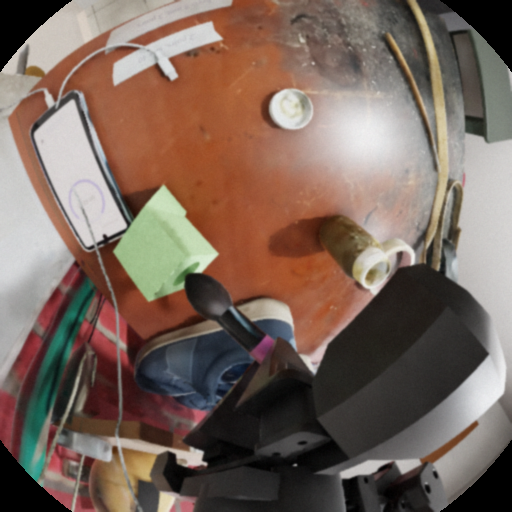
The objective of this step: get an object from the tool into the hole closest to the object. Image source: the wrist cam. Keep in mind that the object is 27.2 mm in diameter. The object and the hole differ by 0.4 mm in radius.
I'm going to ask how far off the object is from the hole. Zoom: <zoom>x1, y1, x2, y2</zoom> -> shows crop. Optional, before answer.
<zoom>160, 220, 320, 380</zoom>
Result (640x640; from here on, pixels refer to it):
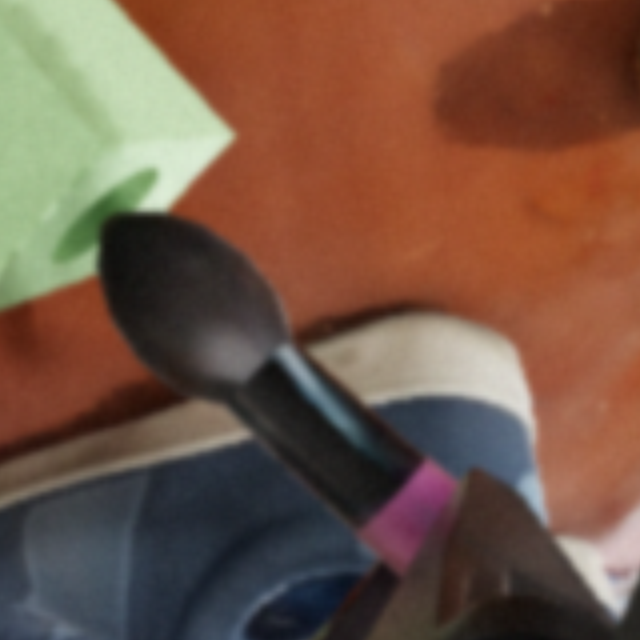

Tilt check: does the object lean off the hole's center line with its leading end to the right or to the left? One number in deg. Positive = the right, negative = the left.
-2

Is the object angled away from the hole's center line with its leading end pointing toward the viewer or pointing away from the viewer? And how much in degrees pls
away, 8°
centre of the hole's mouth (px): [106, 217]
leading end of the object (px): [110, 222]
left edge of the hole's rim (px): [53, 263]
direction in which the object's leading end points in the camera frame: [-0.74, -0.64, 0.21]
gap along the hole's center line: 3.9 mm
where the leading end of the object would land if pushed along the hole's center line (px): [97, 207]
